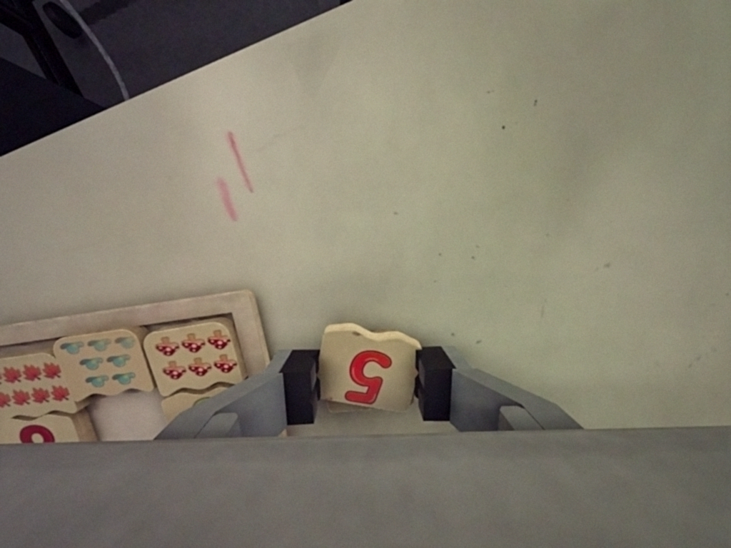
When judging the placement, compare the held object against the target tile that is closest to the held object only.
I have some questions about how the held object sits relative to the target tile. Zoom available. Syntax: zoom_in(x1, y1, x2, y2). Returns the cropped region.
zoom_in(300, 290, 480, 470)
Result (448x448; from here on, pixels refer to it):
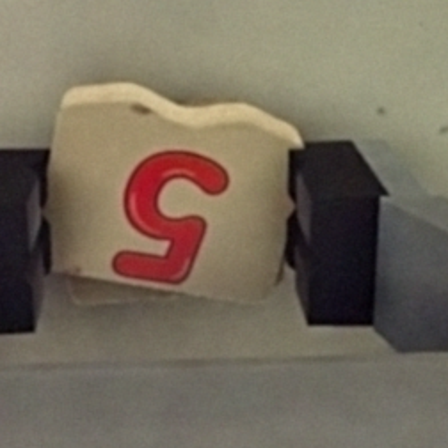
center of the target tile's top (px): (170, 219)
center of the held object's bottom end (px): (168, 179)
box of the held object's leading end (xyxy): [38, 71, 304, 279]
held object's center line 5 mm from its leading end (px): (169, 198)
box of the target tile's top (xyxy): [52, 132, 286, 306]
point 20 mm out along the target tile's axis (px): (172, 314)
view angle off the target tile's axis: 33 degrees
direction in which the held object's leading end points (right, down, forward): [-0.01, -0.18, 0.98]

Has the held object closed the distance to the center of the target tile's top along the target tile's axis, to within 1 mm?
no
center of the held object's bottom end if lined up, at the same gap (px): (170, 232)
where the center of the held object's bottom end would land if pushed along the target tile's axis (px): (168, 168)

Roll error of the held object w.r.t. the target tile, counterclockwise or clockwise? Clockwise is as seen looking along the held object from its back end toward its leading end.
clockwise

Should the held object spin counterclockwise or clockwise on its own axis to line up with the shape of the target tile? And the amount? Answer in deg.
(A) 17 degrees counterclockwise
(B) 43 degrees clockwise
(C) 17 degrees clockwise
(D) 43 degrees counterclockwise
A

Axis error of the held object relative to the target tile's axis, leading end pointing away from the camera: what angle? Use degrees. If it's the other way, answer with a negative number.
-1

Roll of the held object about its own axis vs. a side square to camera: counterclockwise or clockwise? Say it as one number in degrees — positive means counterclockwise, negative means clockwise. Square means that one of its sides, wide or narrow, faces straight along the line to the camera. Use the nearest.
-13

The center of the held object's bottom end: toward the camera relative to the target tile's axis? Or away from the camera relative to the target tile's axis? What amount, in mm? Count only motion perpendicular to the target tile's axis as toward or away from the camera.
8.8 mm toward

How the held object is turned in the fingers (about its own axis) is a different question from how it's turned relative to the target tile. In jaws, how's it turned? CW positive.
+12°

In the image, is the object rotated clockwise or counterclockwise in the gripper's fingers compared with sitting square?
clockwise
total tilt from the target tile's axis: 1 degree
